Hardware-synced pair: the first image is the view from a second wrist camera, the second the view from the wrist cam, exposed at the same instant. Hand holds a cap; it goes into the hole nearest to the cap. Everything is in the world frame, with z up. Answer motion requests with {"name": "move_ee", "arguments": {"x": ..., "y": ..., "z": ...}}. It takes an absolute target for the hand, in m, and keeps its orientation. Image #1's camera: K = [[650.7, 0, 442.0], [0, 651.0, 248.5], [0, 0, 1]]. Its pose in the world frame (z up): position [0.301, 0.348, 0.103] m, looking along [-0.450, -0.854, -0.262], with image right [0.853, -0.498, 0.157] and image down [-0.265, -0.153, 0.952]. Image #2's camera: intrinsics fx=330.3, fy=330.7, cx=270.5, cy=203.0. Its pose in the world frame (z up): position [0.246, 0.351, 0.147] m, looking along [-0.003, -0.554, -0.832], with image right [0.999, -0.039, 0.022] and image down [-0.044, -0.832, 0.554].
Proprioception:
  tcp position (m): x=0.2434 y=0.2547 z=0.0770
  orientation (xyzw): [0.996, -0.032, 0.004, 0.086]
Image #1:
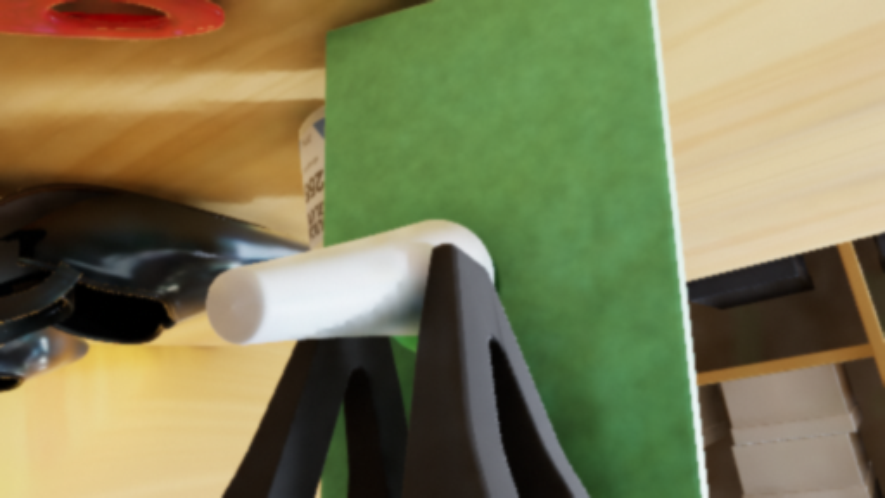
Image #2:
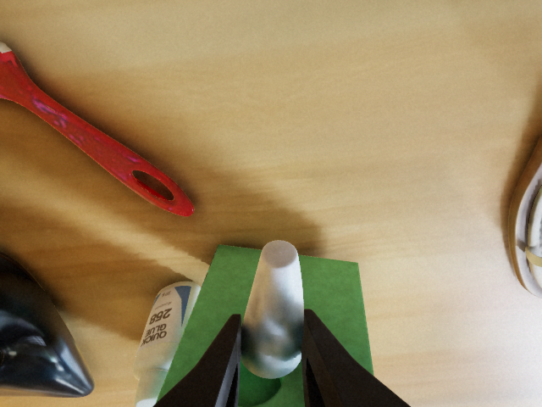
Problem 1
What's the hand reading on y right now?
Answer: 0.2547

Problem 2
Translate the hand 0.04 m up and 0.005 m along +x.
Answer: {"name": "move_ee", "arguments": {"x": 0.2484, "y": 0.2547, "z": 0.1170}}
